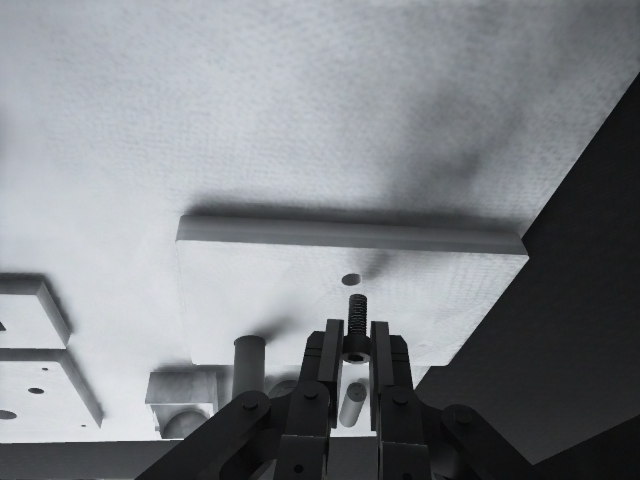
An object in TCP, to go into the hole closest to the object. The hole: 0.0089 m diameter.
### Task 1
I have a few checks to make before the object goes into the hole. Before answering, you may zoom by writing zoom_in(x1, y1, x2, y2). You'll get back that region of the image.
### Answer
zoom_in(310, 240, 430, 360)
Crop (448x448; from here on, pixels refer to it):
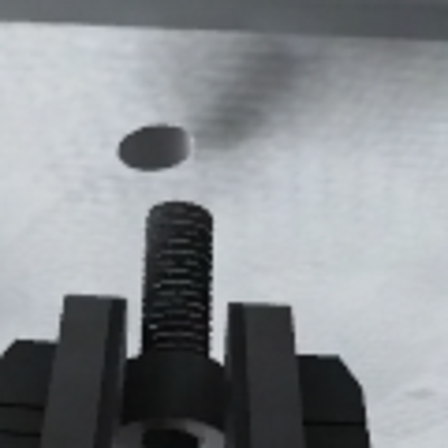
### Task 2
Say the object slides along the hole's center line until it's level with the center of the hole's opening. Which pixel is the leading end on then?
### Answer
(171, 159)
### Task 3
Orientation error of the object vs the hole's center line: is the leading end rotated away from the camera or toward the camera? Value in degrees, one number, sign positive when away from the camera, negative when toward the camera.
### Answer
-3
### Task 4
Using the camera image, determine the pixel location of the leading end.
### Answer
(179, 216)
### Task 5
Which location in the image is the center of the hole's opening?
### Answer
(156, 148)
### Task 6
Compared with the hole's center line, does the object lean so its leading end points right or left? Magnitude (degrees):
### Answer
right, 9°
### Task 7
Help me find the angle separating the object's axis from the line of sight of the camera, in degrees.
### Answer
60°
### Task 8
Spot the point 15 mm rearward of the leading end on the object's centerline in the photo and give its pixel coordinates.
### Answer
(175, 332)
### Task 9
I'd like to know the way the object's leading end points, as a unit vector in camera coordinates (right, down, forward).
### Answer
[0.08, -0.79, 0.60]
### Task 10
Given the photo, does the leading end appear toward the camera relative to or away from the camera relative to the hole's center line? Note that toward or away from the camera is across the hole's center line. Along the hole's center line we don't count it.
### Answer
away
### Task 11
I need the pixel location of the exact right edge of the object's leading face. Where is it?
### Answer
(213, 216)
